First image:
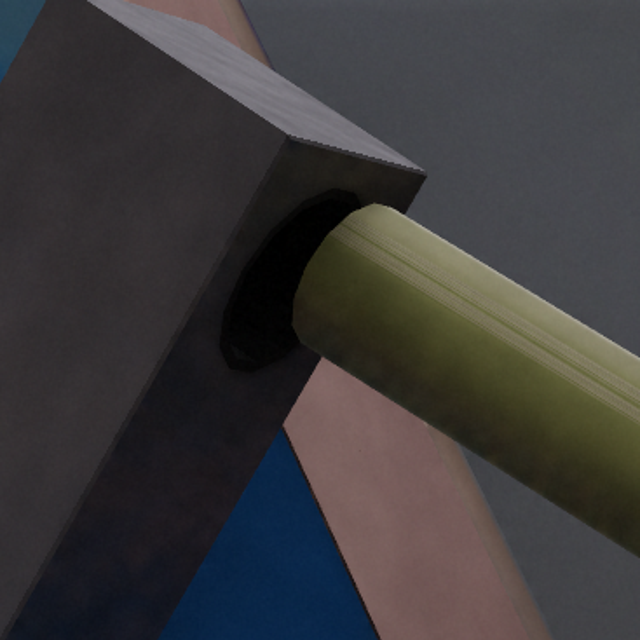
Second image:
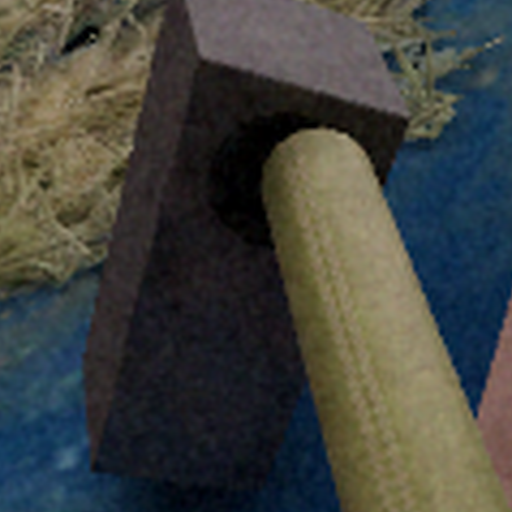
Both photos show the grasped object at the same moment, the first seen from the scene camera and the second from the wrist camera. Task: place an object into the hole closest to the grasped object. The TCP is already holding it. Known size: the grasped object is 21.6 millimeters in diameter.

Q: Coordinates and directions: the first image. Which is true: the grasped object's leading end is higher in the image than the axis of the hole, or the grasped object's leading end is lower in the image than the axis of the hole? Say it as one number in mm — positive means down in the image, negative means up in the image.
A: -4.6

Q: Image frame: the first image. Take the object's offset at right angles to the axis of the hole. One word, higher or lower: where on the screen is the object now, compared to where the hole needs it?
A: higher

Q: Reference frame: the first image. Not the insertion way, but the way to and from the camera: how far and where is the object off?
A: 4.4 mm too far from the camera

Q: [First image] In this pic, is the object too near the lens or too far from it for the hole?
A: Too far

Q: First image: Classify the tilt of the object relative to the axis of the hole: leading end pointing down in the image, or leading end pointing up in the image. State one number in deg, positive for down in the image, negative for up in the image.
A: 2

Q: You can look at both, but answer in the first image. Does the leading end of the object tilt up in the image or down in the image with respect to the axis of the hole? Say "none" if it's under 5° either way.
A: none

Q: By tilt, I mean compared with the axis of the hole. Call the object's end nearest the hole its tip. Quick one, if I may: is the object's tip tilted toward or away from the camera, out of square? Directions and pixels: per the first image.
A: Away

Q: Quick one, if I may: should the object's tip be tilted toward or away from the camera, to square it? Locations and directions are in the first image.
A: Toward
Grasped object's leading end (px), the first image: (346,275)
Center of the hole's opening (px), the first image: (292,281)
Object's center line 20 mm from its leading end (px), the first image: (460,346)
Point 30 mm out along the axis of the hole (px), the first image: (464,399)
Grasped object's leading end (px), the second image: (317,183)
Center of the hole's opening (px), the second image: (282,183)
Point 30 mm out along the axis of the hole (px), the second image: (310,274)
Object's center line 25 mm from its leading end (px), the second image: (340,251)
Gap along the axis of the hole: 3.9 mm
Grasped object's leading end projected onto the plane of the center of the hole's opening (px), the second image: (314,172)
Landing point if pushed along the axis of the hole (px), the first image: (324,260)
